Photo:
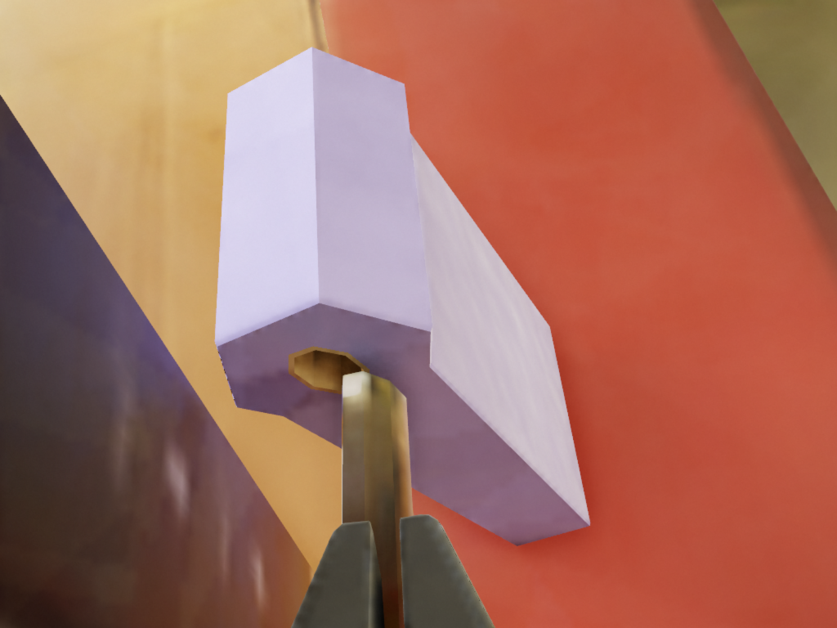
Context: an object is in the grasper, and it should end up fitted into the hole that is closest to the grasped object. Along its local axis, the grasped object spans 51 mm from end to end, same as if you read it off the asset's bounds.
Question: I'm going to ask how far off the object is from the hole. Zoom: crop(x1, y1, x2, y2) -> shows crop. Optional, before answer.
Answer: crop(190, 200, 560, 570)
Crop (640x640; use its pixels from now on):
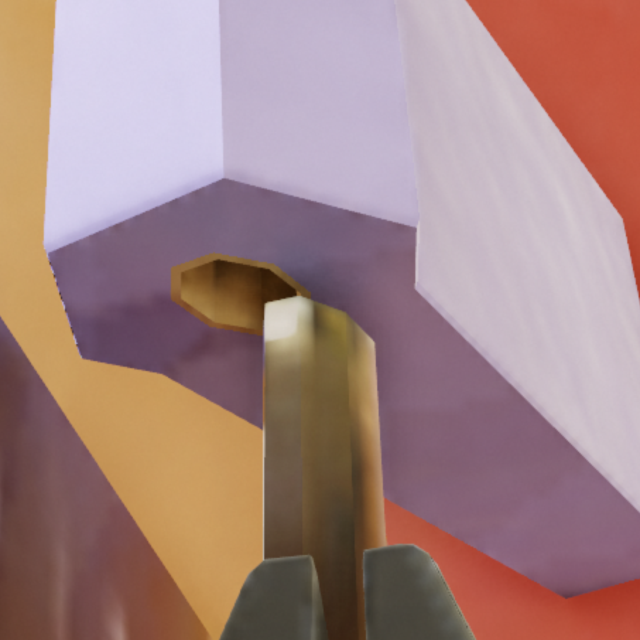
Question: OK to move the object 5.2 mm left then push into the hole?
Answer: No. Swing the object's rear end 8° to the far side, pivoting on its leading end. Then make that move, and push it straight in.
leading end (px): (318, 329)
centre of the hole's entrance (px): (241, 296)
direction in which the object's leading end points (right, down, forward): [-0.06, -0.73, 0.68]
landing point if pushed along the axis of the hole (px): (316, 292)
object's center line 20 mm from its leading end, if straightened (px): (337, 613)
